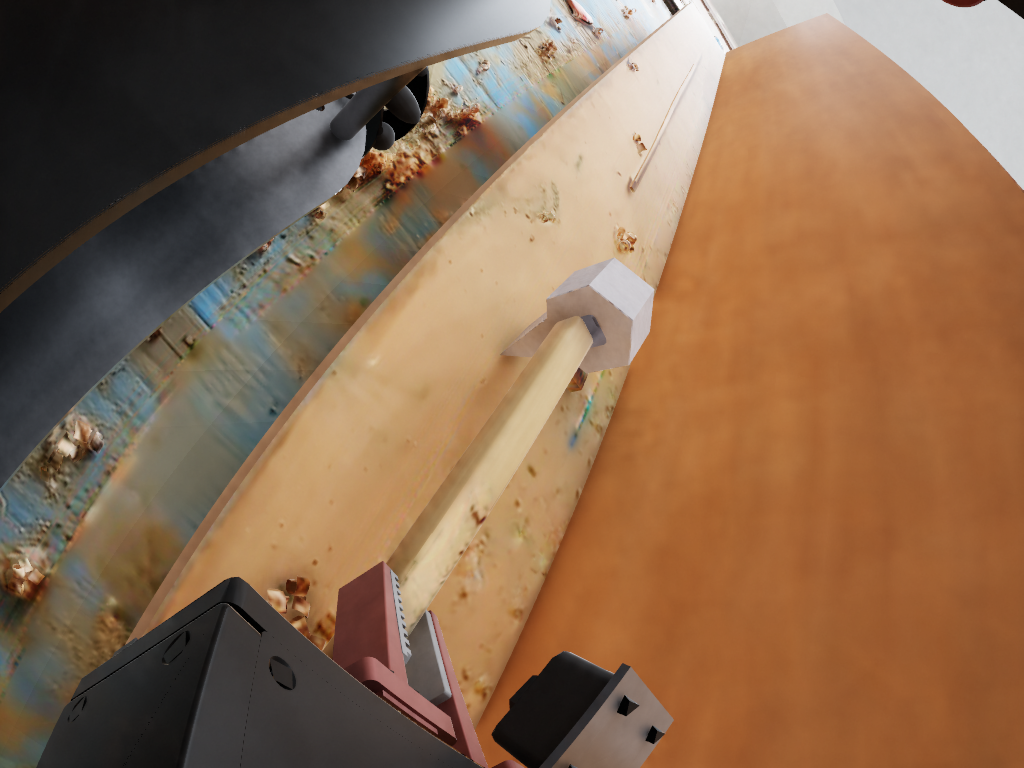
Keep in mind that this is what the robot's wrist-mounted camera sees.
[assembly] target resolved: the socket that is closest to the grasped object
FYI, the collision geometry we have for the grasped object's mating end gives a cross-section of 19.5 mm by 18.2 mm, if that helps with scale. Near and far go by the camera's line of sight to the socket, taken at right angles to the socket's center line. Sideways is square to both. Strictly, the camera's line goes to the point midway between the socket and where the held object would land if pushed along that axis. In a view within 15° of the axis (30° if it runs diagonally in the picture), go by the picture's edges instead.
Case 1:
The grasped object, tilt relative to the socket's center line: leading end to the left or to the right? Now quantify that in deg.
4° left
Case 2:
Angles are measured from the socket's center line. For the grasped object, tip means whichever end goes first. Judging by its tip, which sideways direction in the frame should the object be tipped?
Right
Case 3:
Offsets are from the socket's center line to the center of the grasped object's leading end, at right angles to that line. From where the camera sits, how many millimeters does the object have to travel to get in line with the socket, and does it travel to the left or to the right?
5.8 mm, to the right
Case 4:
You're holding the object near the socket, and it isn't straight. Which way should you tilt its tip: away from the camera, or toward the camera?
toward
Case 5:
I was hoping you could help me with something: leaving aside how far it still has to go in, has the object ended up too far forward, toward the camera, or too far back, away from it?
forward
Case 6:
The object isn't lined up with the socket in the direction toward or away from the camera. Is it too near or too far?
Too near
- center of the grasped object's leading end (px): (575, 330)
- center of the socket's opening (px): (587, 332)
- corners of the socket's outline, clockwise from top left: (566, 320), (593, 313), (608, 343), (582, 349)
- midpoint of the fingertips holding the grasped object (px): (388, 605)
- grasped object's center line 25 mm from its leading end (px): (561, 353)
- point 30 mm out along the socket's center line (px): (565, 359)
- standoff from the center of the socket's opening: 8.9 mm
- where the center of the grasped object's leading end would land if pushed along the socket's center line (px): (582, 323)
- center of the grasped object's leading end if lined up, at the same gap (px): (581, 339)
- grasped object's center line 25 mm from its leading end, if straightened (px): (556, 353)
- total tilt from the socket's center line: 7°
